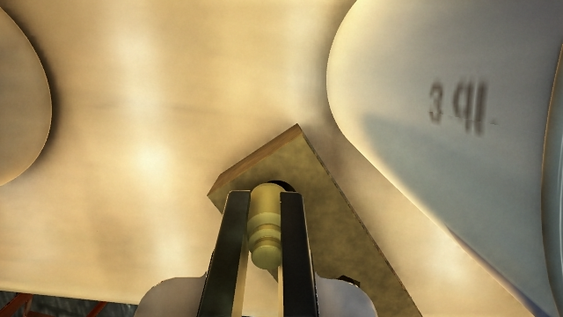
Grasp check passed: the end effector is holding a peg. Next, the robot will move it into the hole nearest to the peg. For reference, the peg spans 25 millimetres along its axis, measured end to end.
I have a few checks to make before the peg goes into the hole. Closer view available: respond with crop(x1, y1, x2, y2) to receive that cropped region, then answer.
crop(180, 120, 330, 270)
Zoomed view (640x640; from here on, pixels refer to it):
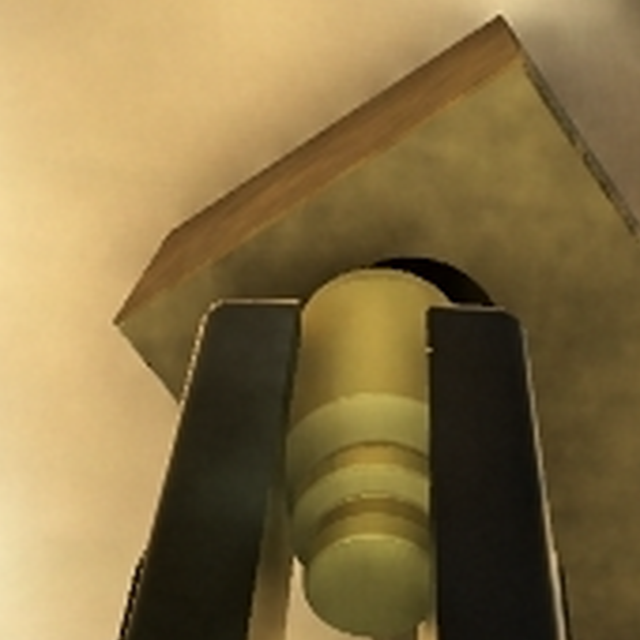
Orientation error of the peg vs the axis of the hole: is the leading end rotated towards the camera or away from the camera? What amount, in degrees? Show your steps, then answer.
Leading end at (380, 336)
20 mm back along its center line: (370, 521)
If it were straight, that would be at (369, 473)
The difference has a component of 51.1 px away from the camera
At about 14.13 px/mm, that's 51.1 / 14.13 = 3.6 mm
Its rear end leans asin(3.6 / 20) = 10° that way, so its leading end points towards the camera
Answer: 10° towards
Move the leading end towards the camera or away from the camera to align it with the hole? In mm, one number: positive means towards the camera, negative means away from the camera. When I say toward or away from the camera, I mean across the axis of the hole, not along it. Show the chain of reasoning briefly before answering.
Leading end at (380, 336), hole at (411, 346)
Gap along the axis ≈ 3.1 mm
Pushed straight in, it lands at (381, 320)
Its miss has a component of 25.0 px towards the camera
Scale that way ≈ 11.3 px/mm
Offset = 25.0 / 11.3 = 2.2 mm
Answer: -2.2
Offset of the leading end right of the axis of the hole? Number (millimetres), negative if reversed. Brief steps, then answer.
Leading end at (380, 336), hole at (411, 346)
Gap along the axis ≈ 3.1 mm
Pushed straight in, it lands at (381, 320)
Its miss has a component of 31.4 px left
Scale that way ≈ 12.36 px/mm
Offset = 31.4 / 12.36 = 2.5 mm
Answer: -2.5
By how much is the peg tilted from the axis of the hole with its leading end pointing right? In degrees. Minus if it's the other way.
-1
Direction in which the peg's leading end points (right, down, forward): [-0.01, -0.45, 0.89]
